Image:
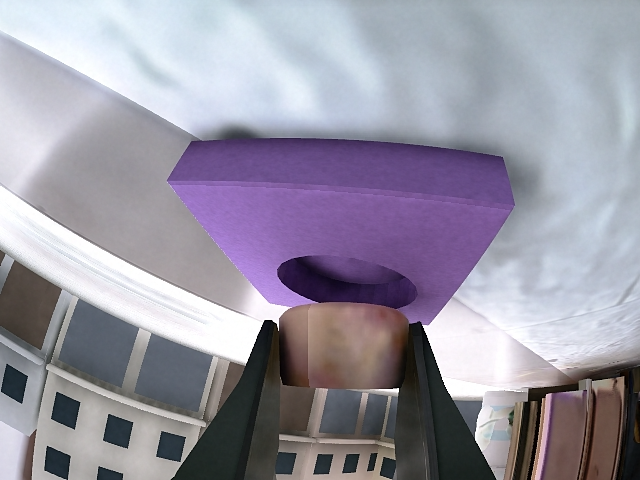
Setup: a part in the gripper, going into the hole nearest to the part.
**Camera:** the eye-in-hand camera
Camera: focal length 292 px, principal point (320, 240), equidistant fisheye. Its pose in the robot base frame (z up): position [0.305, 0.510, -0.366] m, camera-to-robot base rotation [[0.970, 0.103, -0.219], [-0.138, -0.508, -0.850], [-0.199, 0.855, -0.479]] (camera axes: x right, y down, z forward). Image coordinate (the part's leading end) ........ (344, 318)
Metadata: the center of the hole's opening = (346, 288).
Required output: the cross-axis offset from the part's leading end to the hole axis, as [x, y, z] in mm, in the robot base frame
[-0.2, 10.6, 0.0]
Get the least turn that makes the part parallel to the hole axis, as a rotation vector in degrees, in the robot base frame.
[-2, -8, 0]
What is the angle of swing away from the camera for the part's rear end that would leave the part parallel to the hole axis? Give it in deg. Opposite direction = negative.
-1
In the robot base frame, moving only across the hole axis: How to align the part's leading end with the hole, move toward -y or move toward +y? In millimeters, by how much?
10.6 mm +y
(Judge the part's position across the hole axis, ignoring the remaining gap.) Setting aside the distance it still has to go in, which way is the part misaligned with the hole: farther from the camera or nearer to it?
Farther
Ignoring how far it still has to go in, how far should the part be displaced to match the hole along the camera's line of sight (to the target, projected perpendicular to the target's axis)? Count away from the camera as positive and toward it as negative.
-10.5 mm
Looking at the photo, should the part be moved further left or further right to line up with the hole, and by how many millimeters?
Further left, 1.4 mm
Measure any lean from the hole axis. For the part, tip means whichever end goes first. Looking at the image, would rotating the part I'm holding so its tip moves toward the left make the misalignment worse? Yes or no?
Yes
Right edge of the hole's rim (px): (415, 299)
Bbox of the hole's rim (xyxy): [277, 255, 417, 311]
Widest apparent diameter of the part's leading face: 126 px
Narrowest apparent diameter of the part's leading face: 29 px
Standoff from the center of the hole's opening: 9.9 mm
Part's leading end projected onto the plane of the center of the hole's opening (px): (347, 297)
